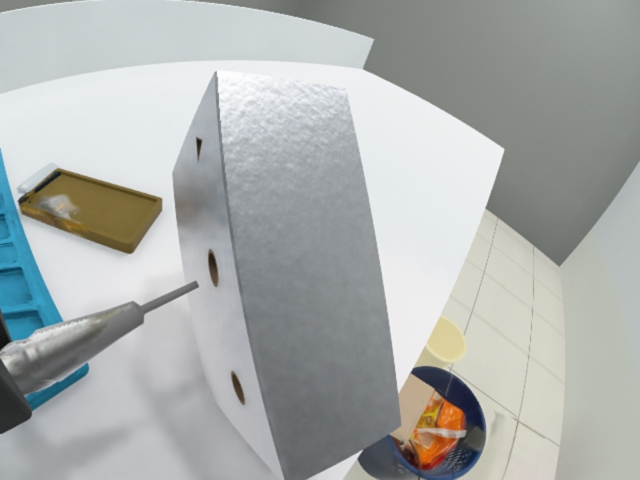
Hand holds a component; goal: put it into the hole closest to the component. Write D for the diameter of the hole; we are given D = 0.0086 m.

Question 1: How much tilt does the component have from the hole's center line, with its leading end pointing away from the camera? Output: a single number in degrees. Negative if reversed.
2
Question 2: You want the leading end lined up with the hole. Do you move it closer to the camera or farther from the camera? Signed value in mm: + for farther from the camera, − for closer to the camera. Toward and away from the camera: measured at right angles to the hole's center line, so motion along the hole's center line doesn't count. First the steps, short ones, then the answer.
Leading end at [197, 283], hole at [212, 268]
Gap along the axis ≈ 4.9 mm
Pushed straight in, it lands at [214, 280]
Its miss has a component of 0.6 px farther from the camera
Scale that way ≈ 0.83 px/mm
Offset = 0.6 / 0.83 = 0.7 mm
Final answer: -0.7
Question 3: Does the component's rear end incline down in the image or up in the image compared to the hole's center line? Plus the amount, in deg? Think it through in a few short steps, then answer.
Leading end at [197, 283]
50 mm back along its center line: [35, 361]
If it were straight, that would be at [21, 310]
The difference has a component of 52.0 px down in the image
At about 4.03 px/mm, that's 52.0 / 4.03 = 12.9 mm
Its rear end leans asin(12.9 / 50) = 15° that way, so its leading end points up in the image
Final answer: down, 15 degrees
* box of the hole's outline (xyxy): [208, 252, 217, 283]
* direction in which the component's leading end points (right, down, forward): [0.74, -0.36, 0.57]
